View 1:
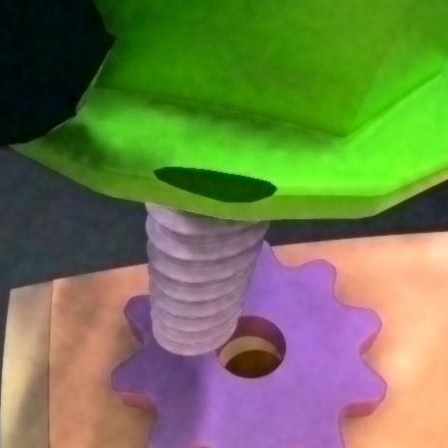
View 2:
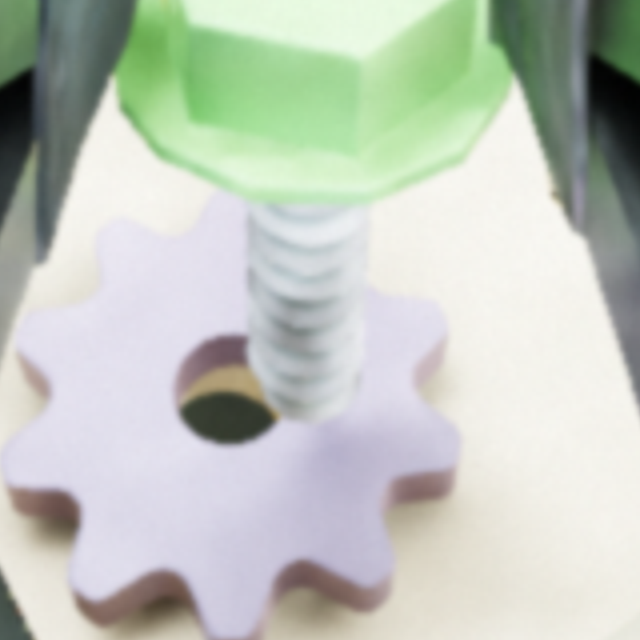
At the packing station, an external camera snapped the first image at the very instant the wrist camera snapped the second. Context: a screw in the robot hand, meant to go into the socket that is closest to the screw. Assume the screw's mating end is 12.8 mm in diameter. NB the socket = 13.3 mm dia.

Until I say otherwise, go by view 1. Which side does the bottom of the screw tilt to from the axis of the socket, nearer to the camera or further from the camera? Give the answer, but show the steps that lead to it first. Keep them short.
If it were straight, the screw would be seen about 31° from end-on
It's seen about 25° from end-on
Its back end leans 31 - 25 = 6° nearer to the camera, so its bottom points further from the camera
=> further
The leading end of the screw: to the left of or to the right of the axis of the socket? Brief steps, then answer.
Bottom at (189,327), socket at (250,345)
Gap along the axis ≈ 16.4 mm
Pushed straight in, it lands at (198,372)
Its miss has a component of 54.3 px to the left
Scale that way ≈ 5.37 px/mm
Offset = 54.3 / 5.37 = 10.1 mm
=> left
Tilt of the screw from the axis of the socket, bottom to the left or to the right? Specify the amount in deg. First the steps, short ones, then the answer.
Bottom at (189,327)
30 mm back along its center line: (205,190)
If it were straight, that would be at (164,171)
The difference has a component of 42.2 px to the right
At about 10.47 px/mm, that's 42.2 / 10.47 = 4.0 mm
Its back end leans asin(4.0 / 30) = 8° that way, so its bottom points to the left
=> left, 8°
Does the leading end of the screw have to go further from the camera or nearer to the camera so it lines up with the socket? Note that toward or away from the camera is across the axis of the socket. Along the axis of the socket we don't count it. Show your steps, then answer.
View 1: bottom at (189,327), socket at (250,345)
View 2: bottom at (309,378), socket at (231,387)
Let g be the gap along the axis, d the offset away from view 1's camera, and s the offset to the right in view 1
s ≈ -10.1 mm
In view 1 it looks 2.2 mm out along the axis: 0.47 g + 0.88 d + 0.11 s = 2.2
In view 2 it looks 0.0 mm out along the axis: 0.43 g - 0.32 d + 0.85 s = 0.0
Solving: g = 16.3 mm, d = -4.9 mm
=> further
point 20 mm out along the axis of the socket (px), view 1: (254,283)
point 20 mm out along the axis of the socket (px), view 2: (224,303)
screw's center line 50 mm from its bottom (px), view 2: (320,29)
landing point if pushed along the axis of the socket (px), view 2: (309,444)
